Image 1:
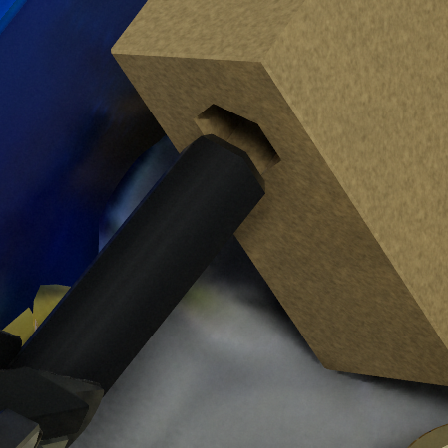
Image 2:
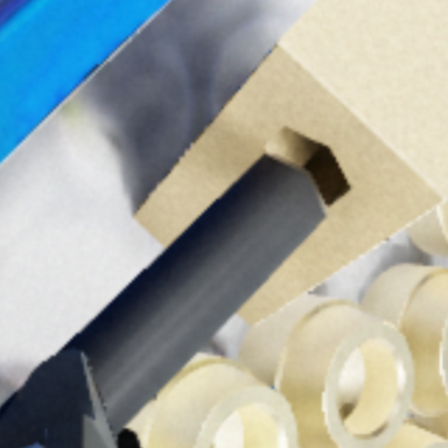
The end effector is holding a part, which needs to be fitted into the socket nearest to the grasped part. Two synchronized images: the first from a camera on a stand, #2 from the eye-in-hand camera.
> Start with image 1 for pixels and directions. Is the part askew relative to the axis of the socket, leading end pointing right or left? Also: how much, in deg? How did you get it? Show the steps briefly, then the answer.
Leading end at (231, 162)
30 mm back along its center line: (129, 288)
If it were straight, that would be at (138, 290)
The difference has a component of 8.7 px left
At about 5.98 px/mm, that's 8.7 / 5.98 = 1.5 mm
Its back end leans asin(1.5 / 30) = 3° that way, so its leading end points right
Answer: 3° right

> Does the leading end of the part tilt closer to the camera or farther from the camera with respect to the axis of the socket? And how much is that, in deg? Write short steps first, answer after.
If it were straight, the part would be seen about 62° from end-on
It's seen about 64° from end-on
Its back end leans 64 - 62 = 2° farther from the camera, so its leading end points closer to the camera
Answer: 2° closer
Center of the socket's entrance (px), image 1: (237, 139)
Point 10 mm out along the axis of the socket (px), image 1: (206, 181)
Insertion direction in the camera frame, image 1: [0.53, -0.70, 0.47]
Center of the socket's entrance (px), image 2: (307, 167)
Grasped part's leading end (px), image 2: (292, 187)
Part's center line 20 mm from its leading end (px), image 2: (218, 261)
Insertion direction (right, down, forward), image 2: [0.62, -0.67, 0.41]
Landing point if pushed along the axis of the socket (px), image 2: (305, 171)
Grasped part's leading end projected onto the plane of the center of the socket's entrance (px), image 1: (242, 146)

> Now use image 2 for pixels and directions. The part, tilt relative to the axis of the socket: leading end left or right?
Right

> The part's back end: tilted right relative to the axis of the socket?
No
